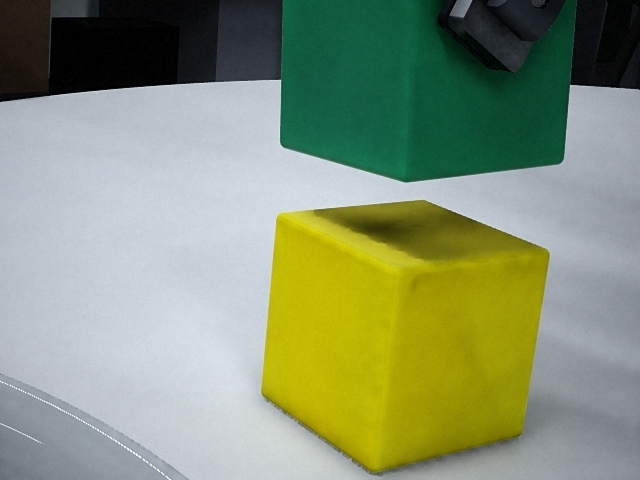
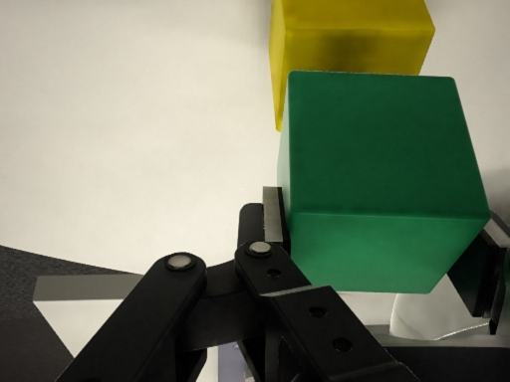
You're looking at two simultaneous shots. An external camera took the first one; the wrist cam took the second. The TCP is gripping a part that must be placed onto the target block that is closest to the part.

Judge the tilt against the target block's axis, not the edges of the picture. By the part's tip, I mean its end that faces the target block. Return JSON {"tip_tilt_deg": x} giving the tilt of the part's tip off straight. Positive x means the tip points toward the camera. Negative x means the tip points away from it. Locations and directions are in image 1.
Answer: {"tip_tilt_deg": 2}
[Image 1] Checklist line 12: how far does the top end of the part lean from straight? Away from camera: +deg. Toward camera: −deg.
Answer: 2°
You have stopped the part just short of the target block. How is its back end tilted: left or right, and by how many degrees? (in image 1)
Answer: Left, 4°
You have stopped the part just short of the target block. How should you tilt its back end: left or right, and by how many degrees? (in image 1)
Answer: Right, 4°
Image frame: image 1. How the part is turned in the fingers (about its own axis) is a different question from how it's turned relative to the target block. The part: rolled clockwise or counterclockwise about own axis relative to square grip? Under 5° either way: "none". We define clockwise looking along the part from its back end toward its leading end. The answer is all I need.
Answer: none
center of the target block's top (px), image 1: (411, 229)
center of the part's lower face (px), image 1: (419, 156)
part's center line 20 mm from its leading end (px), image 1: (423, 74)
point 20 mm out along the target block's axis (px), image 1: (421, 150)
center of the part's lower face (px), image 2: (355, 125)
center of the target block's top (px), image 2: (348, 87)
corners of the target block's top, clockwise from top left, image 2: (285, 29), (438, 29), (398, 132), (275, 134)
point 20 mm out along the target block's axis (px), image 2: (357, 129)
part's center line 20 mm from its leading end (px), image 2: (361, 174)
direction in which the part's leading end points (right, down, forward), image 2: [0.02, -0.83, 0.55]
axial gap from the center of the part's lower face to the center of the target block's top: 18.3 mm
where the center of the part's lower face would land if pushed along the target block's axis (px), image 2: (347, 87)
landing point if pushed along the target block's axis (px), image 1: (410, 229)
